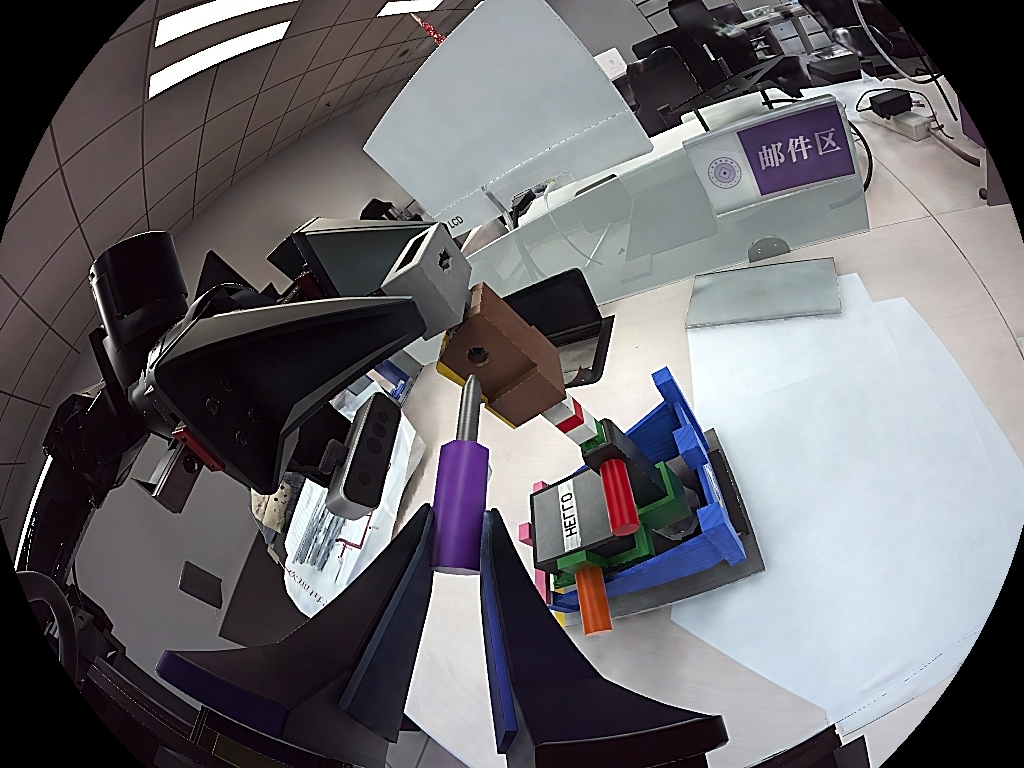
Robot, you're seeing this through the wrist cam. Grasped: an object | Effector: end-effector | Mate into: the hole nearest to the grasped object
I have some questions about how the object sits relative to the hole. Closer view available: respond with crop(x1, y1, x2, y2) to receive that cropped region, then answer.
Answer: crop(400, 330, 520, 450)
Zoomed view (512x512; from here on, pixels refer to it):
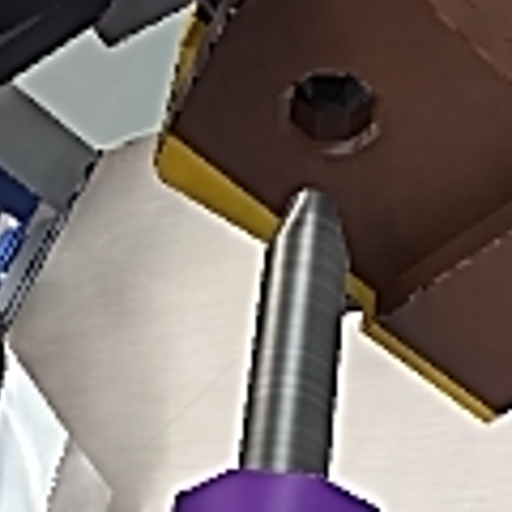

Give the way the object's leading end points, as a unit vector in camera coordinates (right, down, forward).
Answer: [0.02, -0.79, 0.61]

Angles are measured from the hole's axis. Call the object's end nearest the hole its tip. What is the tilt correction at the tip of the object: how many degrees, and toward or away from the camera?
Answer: 10.5° away from the camera

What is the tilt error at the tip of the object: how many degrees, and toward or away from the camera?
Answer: 10.5° toward the camera

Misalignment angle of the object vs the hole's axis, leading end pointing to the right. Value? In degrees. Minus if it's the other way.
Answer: 1.1

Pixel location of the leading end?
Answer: (313, 201)

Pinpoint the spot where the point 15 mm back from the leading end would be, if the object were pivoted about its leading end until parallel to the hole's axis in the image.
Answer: (301, 327)

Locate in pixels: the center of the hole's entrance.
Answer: (330, 113)

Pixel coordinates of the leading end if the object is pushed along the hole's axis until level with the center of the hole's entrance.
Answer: (317, 152)

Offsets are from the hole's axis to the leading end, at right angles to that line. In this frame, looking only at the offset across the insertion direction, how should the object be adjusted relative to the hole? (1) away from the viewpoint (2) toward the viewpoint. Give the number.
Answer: 2

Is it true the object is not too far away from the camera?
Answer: No

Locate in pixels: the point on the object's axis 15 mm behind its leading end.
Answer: (296, 349)

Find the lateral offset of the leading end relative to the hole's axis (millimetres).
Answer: 5
